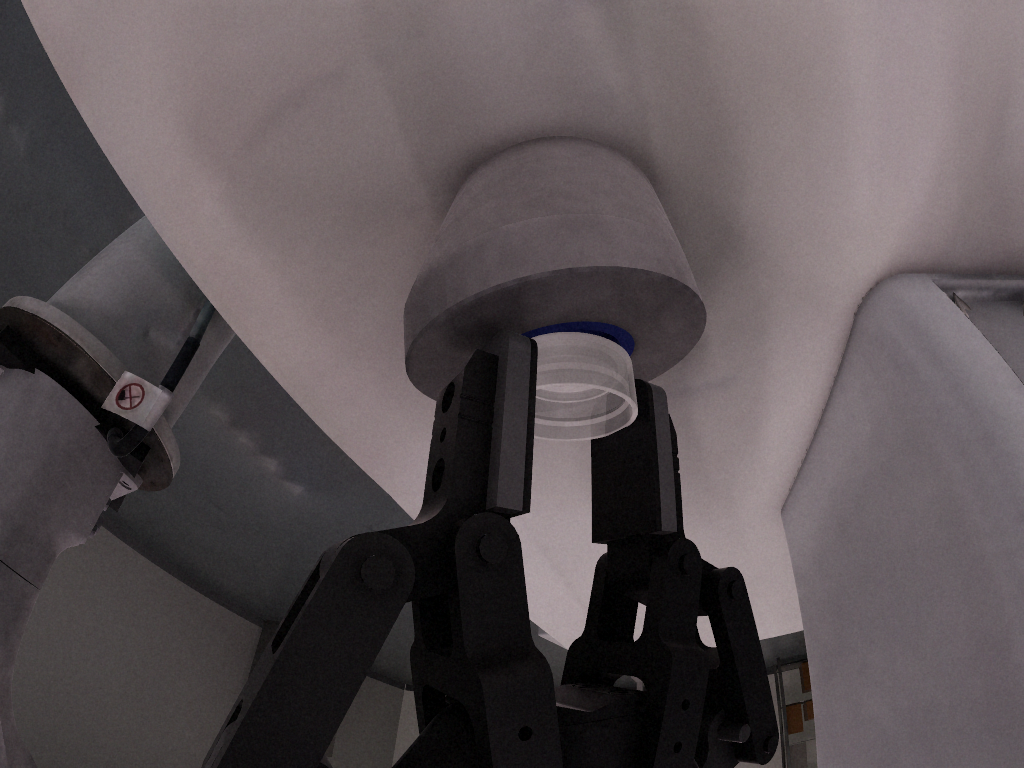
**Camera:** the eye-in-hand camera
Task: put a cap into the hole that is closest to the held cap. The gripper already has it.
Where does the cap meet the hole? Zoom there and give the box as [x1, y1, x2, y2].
[460, 220, 740, 500]
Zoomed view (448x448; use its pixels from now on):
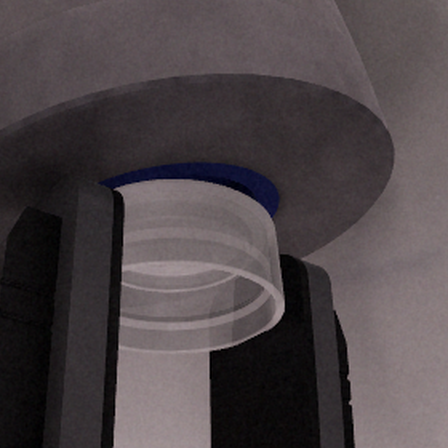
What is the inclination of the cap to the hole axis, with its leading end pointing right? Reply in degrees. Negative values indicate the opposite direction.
9
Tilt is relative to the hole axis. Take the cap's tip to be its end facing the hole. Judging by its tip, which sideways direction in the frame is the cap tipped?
Right
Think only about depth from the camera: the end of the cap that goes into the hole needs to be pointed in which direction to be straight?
Toward the camera
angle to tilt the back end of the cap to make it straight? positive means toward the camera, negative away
-6°
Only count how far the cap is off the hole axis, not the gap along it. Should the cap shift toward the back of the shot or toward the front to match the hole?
Toward the back
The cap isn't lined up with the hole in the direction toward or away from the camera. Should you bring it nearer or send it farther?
Farther
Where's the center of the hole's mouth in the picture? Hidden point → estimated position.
(159, 225)
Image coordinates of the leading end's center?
(170, 234)
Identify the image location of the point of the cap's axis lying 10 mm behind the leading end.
(171, 295)
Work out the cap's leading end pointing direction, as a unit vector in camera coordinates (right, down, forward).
[0.04, -0.89, 0.46]
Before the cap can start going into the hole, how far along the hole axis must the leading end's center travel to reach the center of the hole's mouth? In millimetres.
5.1 mm
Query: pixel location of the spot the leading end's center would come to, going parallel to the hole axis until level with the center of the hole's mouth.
(164, 205)
